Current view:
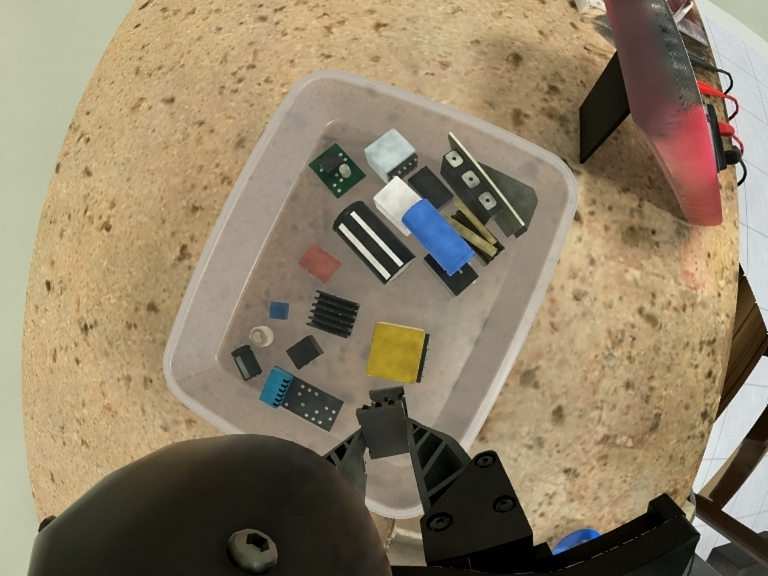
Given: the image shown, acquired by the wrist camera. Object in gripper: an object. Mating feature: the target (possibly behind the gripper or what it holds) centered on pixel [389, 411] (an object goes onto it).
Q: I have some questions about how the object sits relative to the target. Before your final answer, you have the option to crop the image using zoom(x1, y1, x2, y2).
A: zoom(340, 320, 500, 480)
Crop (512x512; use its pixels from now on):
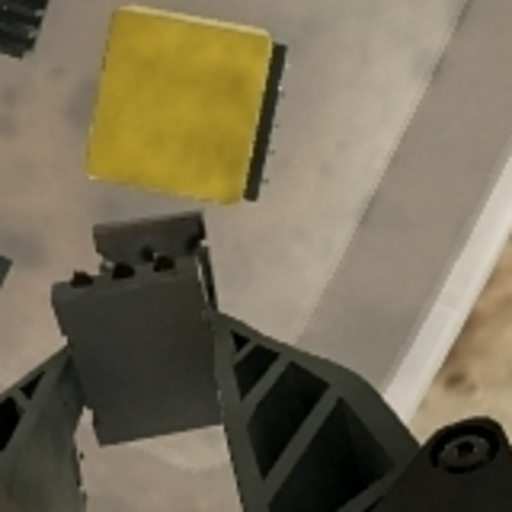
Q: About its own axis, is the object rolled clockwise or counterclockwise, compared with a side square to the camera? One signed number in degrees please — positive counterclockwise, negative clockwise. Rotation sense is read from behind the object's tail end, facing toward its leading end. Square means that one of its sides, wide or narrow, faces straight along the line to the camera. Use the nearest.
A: 13
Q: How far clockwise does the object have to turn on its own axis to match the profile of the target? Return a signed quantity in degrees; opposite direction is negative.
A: 4
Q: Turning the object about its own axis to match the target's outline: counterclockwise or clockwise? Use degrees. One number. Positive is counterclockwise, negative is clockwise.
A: -4
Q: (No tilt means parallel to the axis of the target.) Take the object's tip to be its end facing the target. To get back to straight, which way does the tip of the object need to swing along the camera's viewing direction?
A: Away from the camera
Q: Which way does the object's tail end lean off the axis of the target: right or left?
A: right
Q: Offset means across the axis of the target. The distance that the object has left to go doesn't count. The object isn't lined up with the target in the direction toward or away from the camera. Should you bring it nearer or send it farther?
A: Farther
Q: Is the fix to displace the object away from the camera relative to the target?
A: Yes
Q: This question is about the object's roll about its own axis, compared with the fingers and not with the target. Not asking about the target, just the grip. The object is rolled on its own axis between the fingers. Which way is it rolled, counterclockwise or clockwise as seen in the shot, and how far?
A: Clockwise, 2°
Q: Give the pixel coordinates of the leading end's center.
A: (146, 344)
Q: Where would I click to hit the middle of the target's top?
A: (158, 291)
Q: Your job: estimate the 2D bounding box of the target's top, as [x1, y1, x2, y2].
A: [90, 213, 225, 366]
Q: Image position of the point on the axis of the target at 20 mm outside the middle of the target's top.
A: (149, 326)
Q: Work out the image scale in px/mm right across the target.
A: 5.7
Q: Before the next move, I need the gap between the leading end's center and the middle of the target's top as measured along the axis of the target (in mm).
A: 44.7
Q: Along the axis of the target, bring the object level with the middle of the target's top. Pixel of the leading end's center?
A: (167, 264)
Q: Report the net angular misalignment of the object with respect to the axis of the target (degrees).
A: 17
